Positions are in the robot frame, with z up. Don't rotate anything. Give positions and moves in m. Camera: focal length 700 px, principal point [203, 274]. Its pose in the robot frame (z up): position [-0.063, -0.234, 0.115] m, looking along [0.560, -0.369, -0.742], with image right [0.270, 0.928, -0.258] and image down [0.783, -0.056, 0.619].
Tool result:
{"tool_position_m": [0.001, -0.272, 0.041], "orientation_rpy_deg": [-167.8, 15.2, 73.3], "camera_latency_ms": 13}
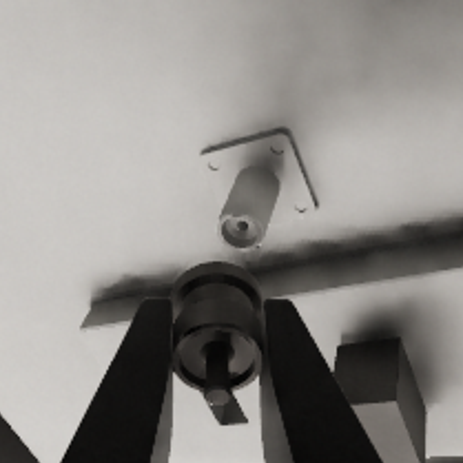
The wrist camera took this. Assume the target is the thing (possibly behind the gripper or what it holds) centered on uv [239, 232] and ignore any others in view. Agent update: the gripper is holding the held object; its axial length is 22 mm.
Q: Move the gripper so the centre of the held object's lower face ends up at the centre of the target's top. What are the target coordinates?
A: [-0.004, -0.269, 0.030]

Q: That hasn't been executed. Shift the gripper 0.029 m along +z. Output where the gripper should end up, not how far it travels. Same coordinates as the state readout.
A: [0.001, -0.272, 0.070]
